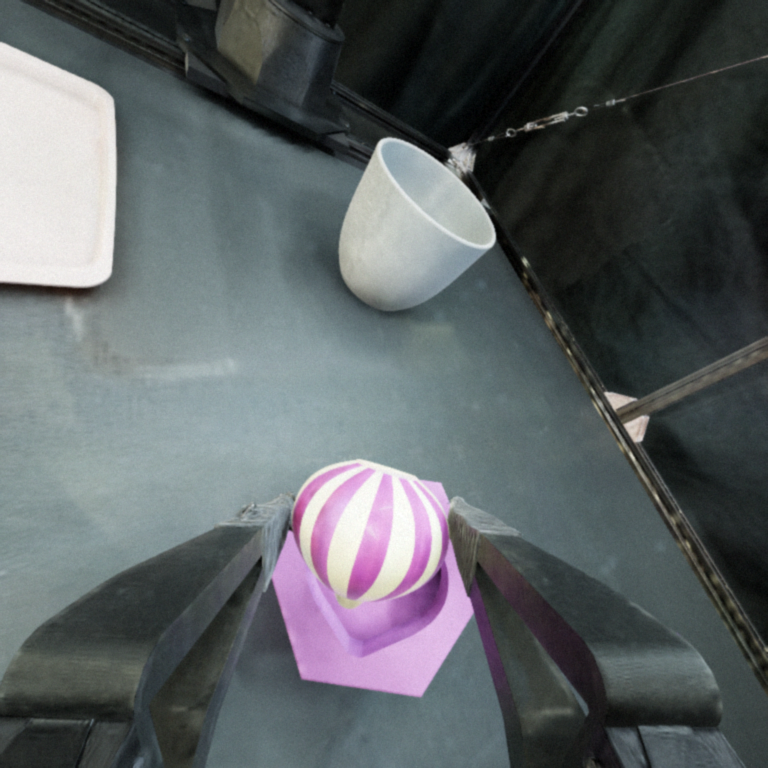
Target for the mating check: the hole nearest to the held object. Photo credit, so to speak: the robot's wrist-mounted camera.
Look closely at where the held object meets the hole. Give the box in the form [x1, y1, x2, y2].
[190, 348, 610, 768]
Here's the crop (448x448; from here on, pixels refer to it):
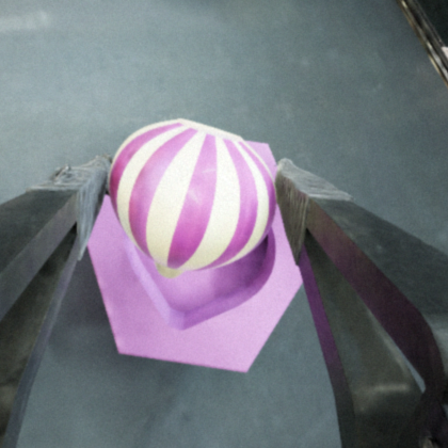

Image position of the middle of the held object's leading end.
(191, 188)

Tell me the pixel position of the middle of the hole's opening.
(198, 241)

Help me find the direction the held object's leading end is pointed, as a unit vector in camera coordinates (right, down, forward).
[-0.06, 0.09, 0.99]

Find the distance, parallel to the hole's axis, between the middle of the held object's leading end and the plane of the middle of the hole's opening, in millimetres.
Unclear from nearly end-on: roughly 20 to 39 mm. A side view would settle it.

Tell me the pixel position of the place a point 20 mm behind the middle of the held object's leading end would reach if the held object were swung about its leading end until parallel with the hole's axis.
(191, 193)

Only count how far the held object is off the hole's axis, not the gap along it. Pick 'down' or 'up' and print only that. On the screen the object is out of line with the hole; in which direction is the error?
up

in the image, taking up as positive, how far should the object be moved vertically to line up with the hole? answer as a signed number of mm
-22 mm

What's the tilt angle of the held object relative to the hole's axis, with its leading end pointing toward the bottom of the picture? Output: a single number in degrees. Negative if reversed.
-11

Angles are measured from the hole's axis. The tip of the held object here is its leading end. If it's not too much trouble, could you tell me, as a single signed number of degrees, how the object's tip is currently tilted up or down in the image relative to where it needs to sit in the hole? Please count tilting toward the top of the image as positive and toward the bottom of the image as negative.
+11°
